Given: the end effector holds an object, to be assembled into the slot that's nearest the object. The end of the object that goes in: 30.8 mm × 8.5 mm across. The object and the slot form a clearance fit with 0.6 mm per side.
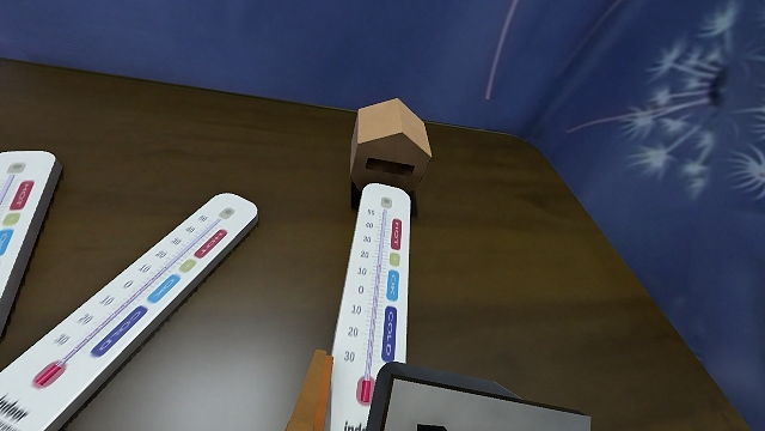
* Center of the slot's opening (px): [390, 167]
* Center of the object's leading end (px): [386, 189]
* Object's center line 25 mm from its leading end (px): [383, 218]
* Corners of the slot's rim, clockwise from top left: [367, 157], [415, 165], [410, 176], [364, 168]
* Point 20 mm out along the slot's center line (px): [391, 188]
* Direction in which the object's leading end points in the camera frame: [0.08, -0.73, 0.68]
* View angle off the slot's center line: 40°
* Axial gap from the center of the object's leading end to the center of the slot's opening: 1.31 cm
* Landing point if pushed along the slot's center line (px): [385, 176]
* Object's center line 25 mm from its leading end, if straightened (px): [388, 219]
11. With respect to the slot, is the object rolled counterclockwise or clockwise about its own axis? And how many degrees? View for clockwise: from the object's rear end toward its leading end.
Counterclockwise, 1°
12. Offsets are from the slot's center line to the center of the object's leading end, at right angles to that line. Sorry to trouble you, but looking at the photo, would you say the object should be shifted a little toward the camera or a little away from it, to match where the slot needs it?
toward
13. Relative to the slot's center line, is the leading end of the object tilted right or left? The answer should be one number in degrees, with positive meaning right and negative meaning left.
7
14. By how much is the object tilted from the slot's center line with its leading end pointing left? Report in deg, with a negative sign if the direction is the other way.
-7
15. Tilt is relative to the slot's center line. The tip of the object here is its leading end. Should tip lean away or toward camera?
toward
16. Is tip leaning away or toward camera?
away
